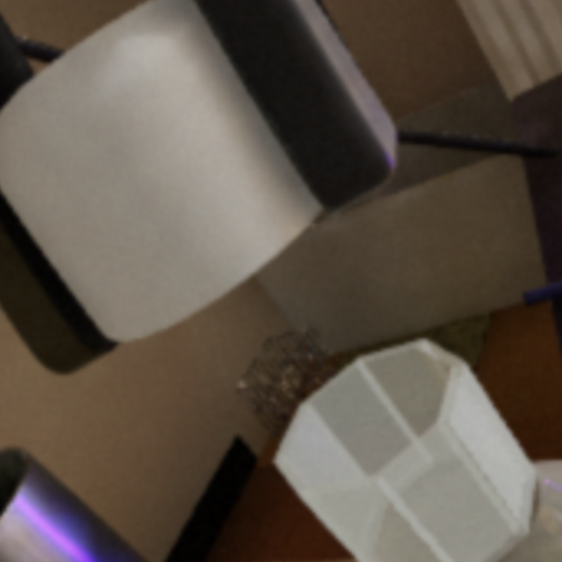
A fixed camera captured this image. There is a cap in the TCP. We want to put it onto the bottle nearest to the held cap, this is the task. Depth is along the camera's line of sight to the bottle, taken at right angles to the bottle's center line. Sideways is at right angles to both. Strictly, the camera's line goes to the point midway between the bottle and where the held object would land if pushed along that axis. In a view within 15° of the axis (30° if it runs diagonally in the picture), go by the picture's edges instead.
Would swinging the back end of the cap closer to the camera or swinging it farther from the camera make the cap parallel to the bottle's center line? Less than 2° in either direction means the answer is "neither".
neither

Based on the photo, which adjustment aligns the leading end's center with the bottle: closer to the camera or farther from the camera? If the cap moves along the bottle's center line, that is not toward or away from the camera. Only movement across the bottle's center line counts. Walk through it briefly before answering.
Leading end at (219, 247), bottle at (365, 413)
Gap along the axis ≈ 22.4 mm
Pushed straight on, it lands at (337, 409)
Its miss has a component of 19.7 px farther from the camera
Scale that way ≈ 4.72 px/mm
Offset = 19.7 / 4.72 = 4.2 mm
So: Closer

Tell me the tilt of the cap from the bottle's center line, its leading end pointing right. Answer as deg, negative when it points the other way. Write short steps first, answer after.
Leading end at (219, 247)
20 mm back along its center line: (105, 75)
If it were straight, that would be at (106, 74)
The difference has a component of 2.1 px left
At about 10.62 px/mm, that's 2.1 / 10.62 = 0.2 mm
Its back end leans asin(0.2 / 20) = 1° that way, so its leading end points right
So: 1

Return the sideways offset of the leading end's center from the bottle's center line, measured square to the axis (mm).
4.7 mm
